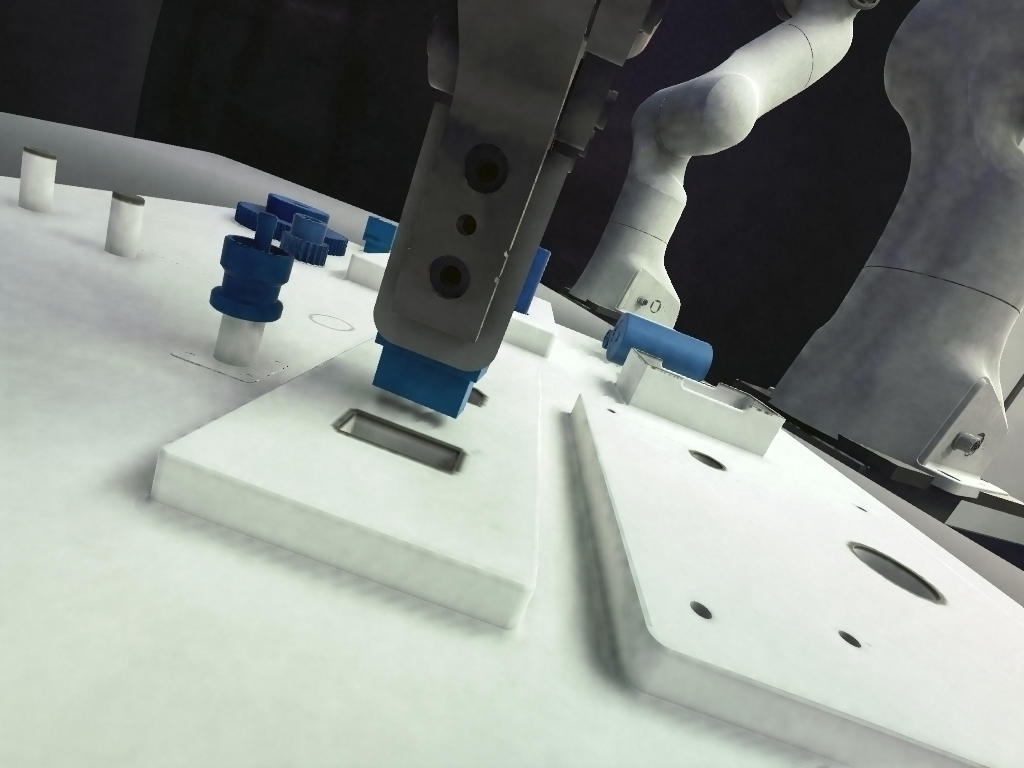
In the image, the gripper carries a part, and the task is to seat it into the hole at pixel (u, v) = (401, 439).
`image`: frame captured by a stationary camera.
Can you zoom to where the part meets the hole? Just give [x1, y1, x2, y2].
[290, 300, 500, 510]
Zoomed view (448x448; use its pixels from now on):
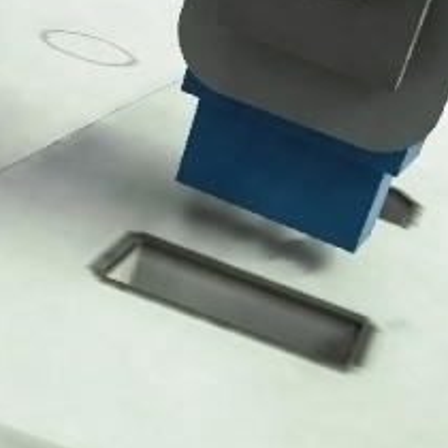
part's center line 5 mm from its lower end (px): (292, 160)
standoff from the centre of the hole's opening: 3.1 mm
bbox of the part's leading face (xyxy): [174, 164, 371, 255]
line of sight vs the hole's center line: 64°
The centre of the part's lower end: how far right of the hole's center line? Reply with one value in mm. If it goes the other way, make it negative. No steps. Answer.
0.5
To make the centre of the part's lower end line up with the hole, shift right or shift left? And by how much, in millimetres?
0.5 mm left
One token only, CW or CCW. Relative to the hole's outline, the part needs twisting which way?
CCW
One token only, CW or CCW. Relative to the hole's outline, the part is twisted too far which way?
CW
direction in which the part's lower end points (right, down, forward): [-0.36, 0.89, 0.27]
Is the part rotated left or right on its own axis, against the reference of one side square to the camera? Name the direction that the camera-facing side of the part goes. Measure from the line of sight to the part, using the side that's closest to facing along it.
left
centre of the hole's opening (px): (238, 298)
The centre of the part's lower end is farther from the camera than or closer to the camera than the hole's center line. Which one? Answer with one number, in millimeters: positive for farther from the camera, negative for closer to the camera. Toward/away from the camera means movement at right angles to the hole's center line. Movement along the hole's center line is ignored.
14.0
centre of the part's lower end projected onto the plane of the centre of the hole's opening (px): (265, 237)
